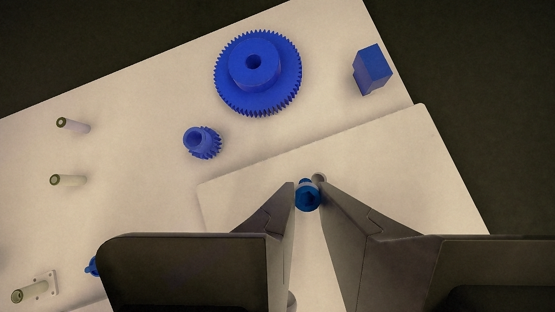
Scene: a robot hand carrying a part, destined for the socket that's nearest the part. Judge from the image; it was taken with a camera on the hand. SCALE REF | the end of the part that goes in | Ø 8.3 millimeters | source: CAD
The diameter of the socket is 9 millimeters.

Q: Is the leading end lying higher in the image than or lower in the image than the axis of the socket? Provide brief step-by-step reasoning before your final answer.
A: Leading end at (305, 184), socket at (318, 179)
Gap along the axis ≈ 4.5 mm
Pushed straight in, it lands at (305, 184)
Its miss has a component of 4.8 px toward the bottom of the picture
Scale that way ≈ 1.67 px/mm
Offset = 4.8 / 1.67 = 2.9 mm
So: lower
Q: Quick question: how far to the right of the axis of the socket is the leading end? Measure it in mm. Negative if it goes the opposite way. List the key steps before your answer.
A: Leading end at (305, 184), socket at (318, 179)
Gap along the axis ≈ 4.5 mm
Pushed straight in, it lands at (305, 184)
Its miss has a component of 13.6 px to the left
Scale that way ≈ 1.68 px/mm
Offset = 13.6 / 1.68 = 8.1 mm
So: -8.1
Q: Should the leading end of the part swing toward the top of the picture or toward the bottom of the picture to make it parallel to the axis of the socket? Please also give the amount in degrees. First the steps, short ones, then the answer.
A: Leading end at (305, 184)
20 mm back along its center line: (306, 194)
If it were straight, that would be at (305, 183)
The difference has a component of 10.4 px toward the bottom of the picture
At about 2.05 px/mm, that's 10.4 / 2.05 = 5.1 mm
Its rear end leans asin(5.1 / 20) = 15° that way, so its leading end points toward the top of the picture
So: down, 15°
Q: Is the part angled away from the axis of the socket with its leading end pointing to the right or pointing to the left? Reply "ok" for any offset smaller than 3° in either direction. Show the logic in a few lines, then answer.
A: Leading end at (305, 184)
20 mm back along its center line: (306, 194)
If it were straight, that would be at (305, 183)
The difference has a component of 0.7 px to the right
At about 2.04 px/mm, that's 0.7 / 2.04 = 0.3 mm
Its rear end leans asin(0.3 / 20) = 1° that way, so its leading end points to the left
So: ok
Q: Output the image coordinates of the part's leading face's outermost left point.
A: (298, 184)
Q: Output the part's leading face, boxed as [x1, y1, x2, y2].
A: [298, 177, 312, 191]
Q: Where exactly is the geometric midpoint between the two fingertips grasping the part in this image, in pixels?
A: (303, 192)
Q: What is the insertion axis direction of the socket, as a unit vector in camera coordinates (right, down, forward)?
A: [0.12, 0.14, 0.98]
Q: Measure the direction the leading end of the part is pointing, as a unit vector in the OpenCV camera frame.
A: [0.09, -0.11, 0.99]
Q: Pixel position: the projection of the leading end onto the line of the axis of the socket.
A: (319, 179)
